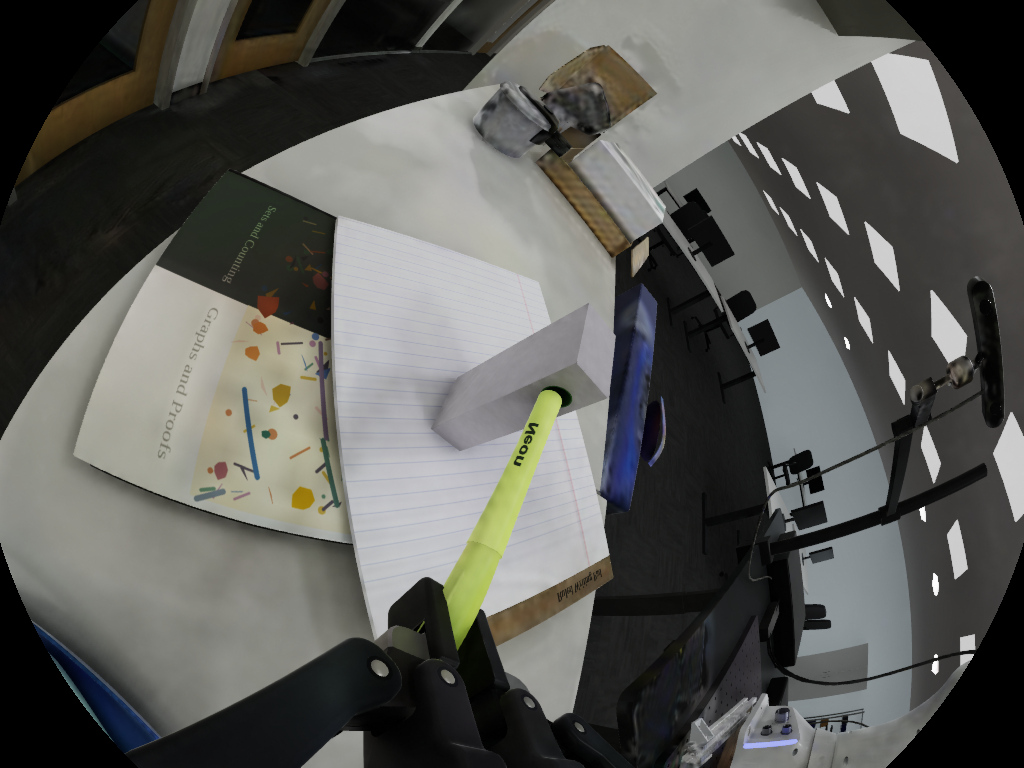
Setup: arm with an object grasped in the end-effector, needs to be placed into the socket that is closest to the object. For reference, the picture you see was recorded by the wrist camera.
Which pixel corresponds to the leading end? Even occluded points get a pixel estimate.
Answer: (551, 396)

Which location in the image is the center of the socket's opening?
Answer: (556, 397)

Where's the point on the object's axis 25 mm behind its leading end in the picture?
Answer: (533, 438)

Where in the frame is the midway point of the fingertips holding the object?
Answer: (434, 611)

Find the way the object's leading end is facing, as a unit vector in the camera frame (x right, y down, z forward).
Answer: [0.37, -0.66, 0.65]

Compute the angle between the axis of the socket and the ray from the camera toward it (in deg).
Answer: 48

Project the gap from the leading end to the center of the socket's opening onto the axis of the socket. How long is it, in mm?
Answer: 2.1 mm

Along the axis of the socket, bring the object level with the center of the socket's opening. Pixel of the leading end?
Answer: (552, 393)

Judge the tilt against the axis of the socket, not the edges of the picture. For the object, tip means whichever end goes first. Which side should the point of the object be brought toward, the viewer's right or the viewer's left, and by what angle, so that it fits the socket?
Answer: The viewer's left, 6°

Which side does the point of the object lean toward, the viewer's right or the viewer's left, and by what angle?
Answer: The viewer's right, 6°

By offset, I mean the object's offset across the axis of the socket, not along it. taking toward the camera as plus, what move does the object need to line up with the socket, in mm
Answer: -2.0 mm

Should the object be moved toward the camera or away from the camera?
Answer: away from the camera
